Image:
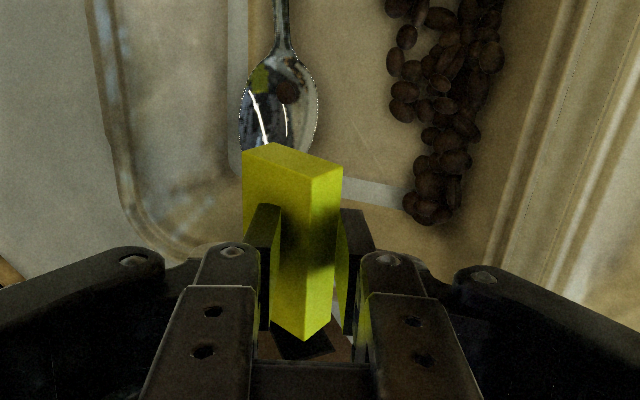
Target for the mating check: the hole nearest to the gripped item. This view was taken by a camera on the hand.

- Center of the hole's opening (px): x=294, y=326
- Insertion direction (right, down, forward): [-0.05, 0.89, 0.46]
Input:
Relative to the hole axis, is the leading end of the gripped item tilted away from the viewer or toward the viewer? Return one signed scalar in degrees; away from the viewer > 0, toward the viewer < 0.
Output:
-1
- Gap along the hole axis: 20.1 mm
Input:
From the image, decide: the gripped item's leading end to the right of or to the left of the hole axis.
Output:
Left
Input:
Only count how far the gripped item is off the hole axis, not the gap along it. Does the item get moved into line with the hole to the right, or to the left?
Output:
right
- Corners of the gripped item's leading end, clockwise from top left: x=244, y=303, x=272, y=286, x=331, y=320, x=304, y=343
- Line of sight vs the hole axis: 47 degrees
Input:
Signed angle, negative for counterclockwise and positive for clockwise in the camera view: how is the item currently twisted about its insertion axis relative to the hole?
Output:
-28°
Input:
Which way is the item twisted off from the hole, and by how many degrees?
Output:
Counterclockwise, 28°
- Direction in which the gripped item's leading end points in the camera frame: [-0.06, 0.90, 0.44]
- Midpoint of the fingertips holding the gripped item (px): x=307, y=237
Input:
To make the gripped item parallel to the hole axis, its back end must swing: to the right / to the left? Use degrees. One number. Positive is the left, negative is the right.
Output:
0
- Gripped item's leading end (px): x=286, y=312
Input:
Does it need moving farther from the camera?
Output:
Yes.
